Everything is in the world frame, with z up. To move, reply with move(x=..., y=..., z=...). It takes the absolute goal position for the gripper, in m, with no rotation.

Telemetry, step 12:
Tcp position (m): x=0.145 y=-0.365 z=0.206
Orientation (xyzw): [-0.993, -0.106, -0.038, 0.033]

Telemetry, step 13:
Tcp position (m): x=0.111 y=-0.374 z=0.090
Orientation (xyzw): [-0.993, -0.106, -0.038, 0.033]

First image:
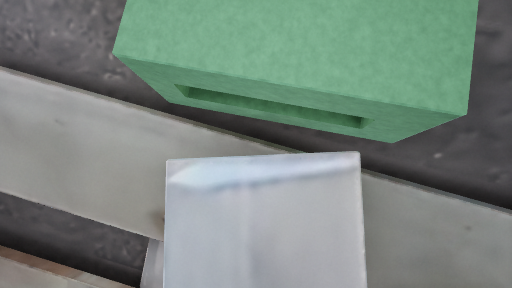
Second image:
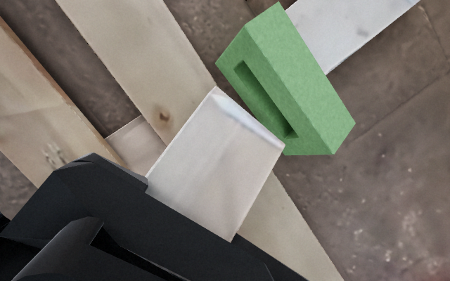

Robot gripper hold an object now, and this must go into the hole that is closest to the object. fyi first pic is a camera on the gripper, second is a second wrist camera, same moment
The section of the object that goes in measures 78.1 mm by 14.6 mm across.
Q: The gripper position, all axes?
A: x=0.111 y=-0.374 z=0.090
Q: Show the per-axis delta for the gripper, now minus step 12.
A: x=-0.034 y=-0.009 z=-0.116
